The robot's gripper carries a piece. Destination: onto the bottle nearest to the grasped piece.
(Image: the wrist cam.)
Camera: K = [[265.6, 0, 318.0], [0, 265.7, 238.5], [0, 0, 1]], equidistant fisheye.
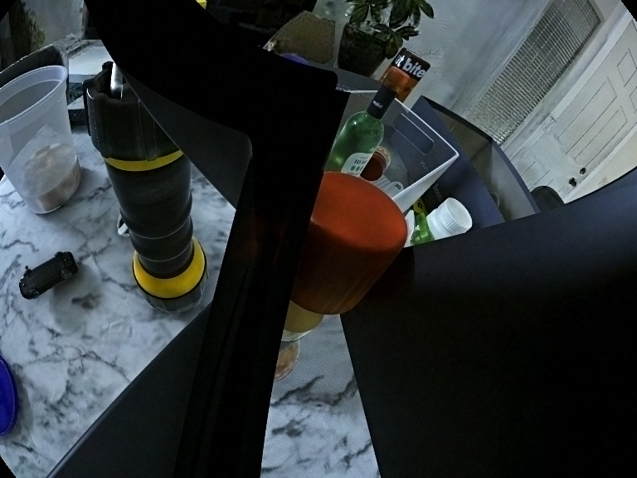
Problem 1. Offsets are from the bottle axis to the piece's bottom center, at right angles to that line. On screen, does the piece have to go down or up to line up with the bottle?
Up
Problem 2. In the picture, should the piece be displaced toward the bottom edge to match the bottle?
No
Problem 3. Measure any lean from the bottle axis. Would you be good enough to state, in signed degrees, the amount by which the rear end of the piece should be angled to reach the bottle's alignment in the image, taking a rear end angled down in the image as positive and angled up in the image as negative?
+10°
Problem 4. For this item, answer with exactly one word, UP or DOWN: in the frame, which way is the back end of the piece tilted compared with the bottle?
UP
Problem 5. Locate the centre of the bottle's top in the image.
(296,302)
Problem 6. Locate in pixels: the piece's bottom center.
(320,272)
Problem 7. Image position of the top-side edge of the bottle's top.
(297,274)
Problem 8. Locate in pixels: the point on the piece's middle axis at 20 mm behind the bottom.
(354,212)
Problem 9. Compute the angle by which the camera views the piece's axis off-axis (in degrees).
42°
